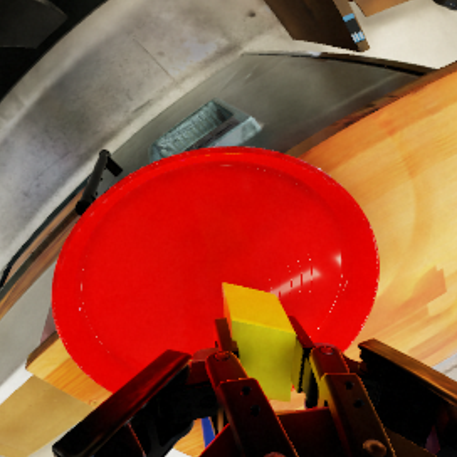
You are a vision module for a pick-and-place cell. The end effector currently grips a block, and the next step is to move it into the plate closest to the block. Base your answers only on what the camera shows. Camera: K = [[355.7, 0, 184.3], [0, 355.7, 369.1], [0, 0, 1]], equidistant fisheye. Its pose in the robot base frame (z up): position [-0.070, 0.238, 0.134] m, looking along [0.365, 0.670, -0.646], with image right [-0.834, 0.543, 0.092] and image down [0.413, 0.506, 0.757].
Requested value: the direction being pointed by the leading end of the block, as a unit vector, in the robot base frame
[0.05, 0.24, -0.97]

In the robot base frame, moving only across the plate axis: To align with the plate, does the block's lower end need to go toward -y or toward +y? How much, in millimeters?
-y, 4.2 mm

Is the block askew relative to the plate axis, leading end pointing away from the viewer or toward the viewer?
away

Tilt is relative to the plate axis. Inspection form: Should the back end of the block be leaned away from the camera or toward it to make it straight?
The back end should be leaned 14° away from the camera.

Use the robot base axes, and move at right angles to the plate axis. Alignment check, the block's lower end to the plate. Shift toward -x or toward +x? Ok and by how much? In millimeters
+x, 11.8 mm
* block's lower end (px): (250, 321)
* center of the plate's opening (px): (225, 318)
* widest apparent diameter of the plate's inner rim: 323 px
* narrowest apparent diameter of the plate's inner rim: 253 px
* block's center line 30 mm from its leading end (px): (260, 353)
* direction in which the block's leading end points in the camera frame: [0.00, -0.59, 0.80]
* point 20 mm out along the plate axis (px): (231, 344)
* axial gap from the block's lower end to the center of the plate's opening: 6.6 mm
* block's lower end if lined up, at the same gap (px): (227, 326)
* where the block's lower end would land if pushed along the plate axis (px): (247, 313)
